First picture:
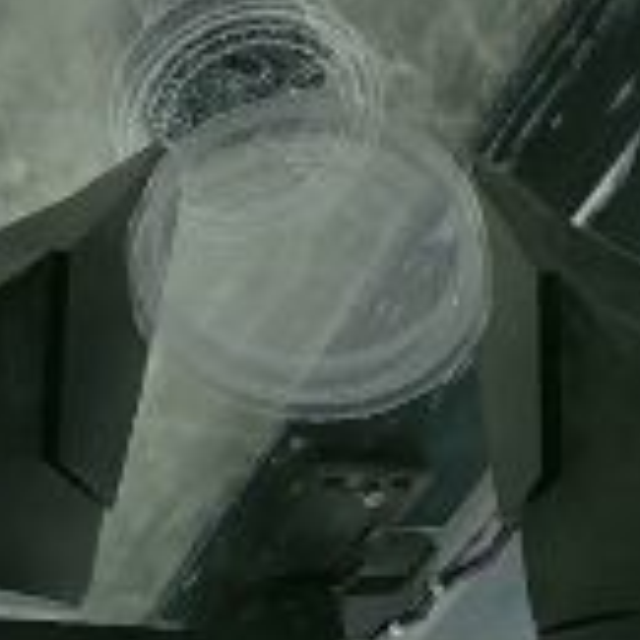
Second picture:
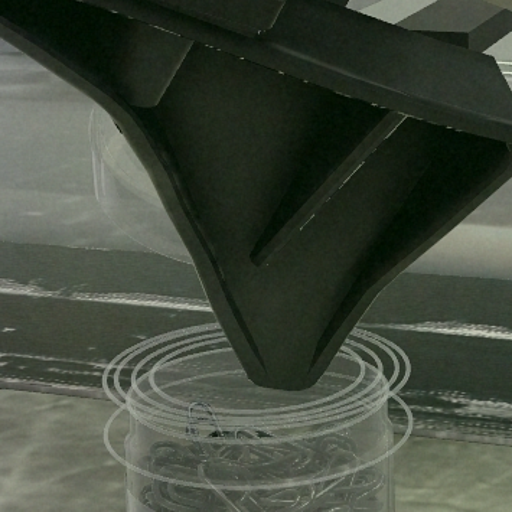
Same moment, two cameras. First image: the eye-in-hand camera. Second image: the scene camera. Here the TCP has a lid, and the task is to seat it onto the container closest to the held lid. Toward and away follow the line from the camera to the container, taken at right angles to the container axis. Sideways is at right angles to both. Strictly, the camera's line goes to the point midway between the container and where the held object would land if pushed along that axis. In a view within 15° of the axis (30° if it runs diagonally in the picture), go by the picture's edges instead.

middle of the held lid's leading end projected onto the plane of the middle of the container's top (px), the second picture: x=259, y=371
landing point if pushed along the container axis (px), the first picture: x=249, y=131
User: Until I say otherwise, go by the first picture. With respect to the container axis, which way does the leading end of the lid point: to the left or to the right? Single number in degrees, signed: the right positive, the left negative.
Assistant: 20
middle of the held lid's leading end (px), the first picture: x=310, y=246
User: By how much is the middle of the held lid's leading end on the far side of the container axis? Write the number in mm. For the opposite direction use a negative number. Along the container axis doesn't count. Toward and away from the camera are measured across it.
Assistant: -1
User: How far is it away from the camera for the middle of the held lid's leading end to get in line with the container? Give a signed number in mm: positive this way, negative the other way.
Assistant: 1
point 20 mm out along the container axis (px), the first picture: x=287, y=181
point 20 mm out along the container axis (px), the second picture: x=254, y=269
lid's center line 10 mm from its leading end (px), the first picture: x=306, y=285
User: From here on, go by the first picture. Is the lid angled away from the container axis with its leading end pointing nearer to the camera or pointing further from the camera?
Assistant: further
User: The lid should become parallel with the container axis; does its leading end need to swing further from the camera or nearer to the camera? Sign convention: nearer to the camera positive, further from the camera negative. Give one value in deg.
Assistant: 11
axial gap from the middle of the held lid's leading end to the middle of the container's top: 40 mm
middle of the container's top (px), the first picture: x=258, y=130
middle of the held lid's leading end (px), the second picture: x=252, y=172
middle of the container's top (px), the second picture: x=257, y=367
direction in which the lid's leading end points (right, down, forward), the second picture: [-0.08, 0.78, 0.62]
